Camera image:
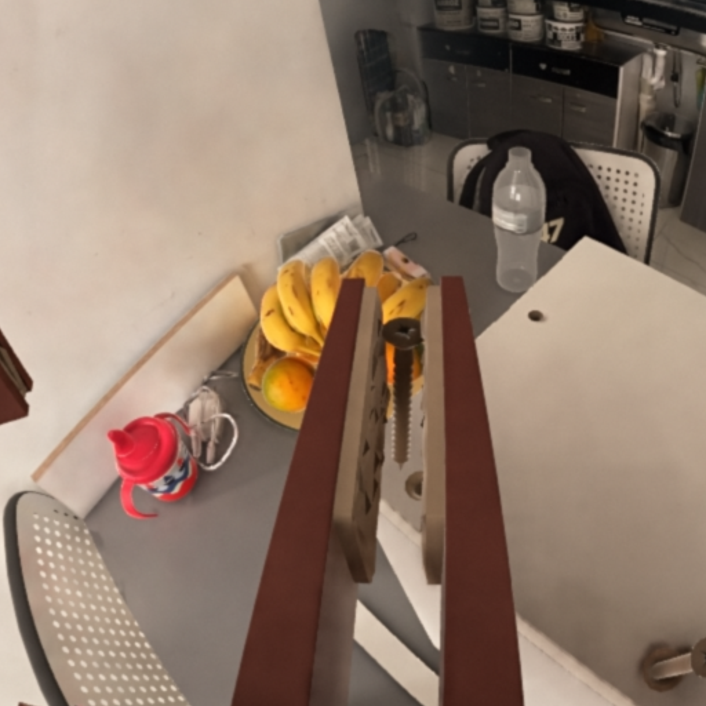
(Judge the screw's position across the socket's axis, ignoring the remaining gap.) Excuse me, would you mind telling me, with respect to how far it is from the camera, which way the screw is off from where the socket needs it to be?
Too near the camera
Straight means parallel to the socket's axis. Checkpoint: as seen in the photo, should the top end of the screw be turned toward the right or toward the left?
left
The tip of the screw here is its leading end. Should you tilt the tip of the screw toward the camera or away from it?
away
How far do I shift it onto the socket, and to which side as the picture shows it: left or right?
3.6 mm to the right
